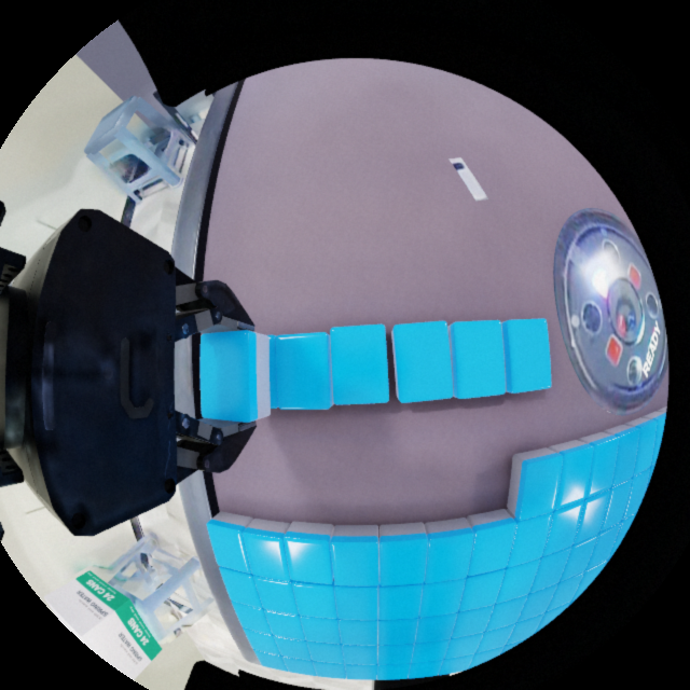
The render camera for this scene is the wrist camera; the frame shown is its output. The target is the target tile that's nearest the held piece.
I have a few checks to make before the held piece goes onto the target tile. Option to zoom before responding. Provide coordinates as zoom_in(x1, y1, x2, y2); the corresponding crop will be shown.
zoom_in(180, 290, 320, 430)
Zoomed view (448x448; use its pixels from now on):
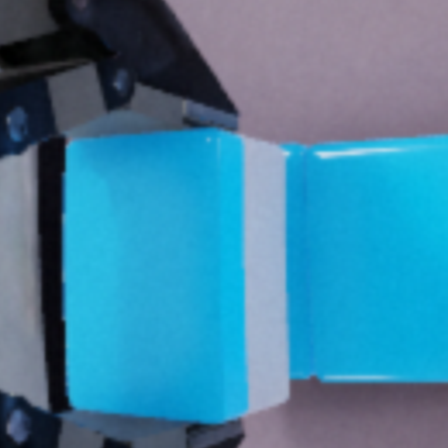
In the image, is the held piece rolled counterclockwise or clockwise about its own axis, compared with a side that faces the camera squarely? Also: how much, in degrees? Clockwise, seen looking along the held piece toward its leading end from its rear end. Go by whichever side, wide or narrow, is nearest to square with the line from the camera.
clockwise, 1.3 degrees
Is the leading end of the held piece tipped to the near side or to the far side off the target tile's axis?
near side
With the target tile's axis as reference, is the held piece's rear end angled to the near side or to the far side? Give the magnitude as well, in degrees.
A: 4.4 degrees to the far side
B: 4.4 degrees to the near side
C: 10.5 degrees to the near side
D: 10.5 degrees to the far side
A
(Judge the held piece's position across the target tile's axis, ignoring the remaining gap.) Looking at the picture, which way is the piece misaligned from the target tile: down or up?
Down
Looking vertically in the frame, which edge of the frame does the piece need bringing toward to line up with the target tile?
The top edge
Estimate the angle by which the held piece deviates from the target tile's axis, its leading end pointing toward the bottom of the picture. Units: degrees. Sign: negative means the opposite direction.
+1.1
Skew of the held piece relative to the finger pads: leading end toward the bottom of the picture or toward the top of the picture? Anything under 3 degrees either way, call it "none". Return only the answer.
none
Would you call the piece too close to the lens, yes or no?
Yes
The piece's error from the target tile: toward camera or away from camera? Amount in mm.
Toward camera, 2 mm.
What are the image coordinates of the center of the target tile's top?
(229, 263)
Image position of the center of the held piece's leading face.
(211, 274)
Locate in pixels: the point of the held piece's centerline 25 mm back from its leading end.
(140, 275)
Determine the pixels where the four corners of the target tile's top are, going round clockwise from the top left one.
(157, 151), (302, 142), (310, 380), (164, 375)
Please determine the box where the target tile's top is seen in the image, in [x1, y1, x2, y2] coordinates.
[157, 142, 310, 380]
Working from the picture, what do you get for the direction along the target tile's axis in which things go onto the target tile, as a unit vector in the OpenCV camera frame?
[0.12, 0.08, 0.99]
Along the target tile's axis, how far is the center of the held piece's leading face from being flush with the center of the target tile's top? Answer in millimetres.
13 mm
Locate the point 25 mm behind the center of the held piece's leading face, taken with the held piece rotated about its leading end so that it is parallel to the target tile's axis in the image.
(148, 277)
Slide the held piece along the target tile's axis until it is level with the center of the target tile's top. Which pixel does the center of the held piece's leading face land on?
(237, 272)
